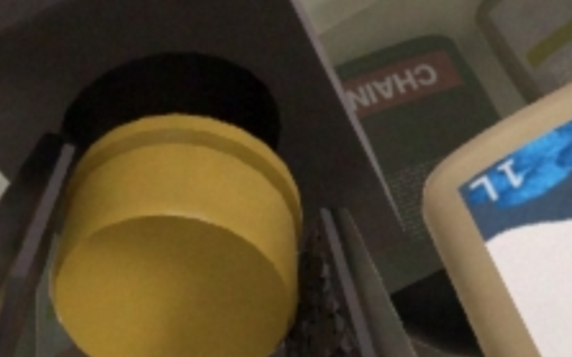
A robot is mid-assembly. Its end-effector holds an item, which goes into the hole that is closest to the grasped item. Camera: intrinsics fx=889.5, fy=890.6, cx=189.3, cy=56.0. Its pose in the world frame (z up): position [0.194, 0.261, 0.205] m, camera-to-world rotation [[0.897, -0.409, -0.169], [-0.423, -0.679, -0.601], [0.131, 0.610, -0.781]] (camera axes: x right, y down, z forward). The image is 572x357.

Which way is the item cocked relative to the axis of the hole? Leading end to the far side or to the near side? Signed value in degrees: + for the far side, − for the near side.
10

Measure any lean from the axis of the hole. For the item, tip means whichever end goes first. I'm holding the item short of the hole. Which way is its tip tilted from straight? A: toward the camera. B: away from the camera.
B

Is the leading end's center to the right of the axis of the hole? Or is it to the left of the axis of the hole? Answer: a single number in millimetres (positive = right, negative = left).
0.1

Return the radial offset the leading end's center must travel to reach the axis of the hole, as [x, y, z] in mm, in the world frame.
[0.1, 0.4, 0.0]

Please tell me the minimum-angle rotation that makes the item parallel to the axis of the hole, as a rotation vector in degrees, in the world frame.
[13, 7, 0]

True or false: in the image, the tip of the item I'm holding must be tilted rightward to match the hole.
False

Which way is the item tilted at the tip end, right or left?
Right

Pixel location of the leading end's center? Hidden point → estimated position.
(183, 212)

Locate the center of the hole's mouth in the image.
(170, 141)

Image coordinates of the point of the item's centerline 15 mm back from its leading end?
(176, 266)

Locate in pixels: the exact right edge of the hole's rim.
(281, 122)

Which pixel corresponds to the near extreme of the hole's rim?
(156, 53)

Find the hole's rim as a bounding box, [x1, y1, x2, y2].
[58, 52, 281, 217]

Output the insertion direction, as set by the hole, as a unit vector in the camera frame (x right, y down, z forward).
[-0.13, -0.61, 0.78]

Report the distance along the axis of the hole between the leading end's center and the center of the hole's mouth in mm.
20.0 mm

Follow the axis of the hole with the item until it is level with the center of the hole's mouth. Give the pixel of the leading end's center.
(171, 142)
